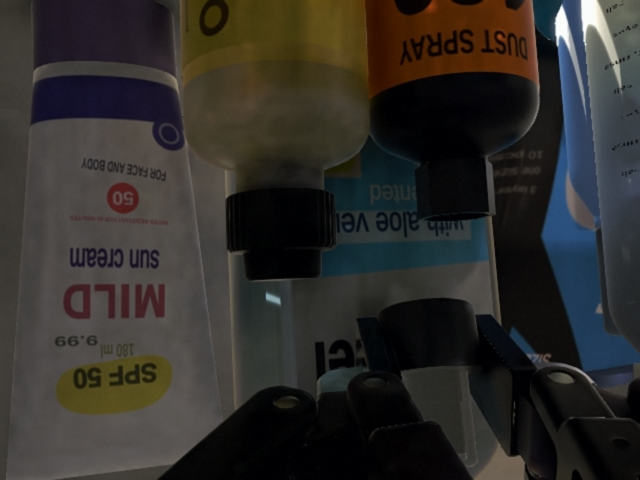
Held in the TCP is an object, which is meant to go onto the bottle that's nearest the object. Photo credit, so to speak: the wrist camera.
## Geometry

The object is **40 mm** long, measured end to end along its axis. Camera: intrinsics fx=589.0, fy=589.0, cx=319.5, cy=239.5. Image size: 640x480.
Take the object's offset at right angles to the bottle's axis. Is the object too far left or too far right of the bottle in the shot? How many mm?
Left, 10.2 mm
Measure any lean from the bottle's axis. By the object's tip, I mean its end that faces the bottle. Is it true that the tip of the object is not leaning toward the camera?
Yes
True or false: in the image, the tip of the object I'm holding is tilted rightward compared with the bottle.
False
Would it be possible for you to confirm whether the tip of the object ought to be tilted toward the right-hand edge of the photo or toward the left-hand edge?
It ought to be tilted toward the right-hand edge.
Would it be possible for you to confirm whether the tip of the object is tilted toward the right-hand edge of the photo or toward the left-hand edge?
It is tilted toward the left-hand edge.
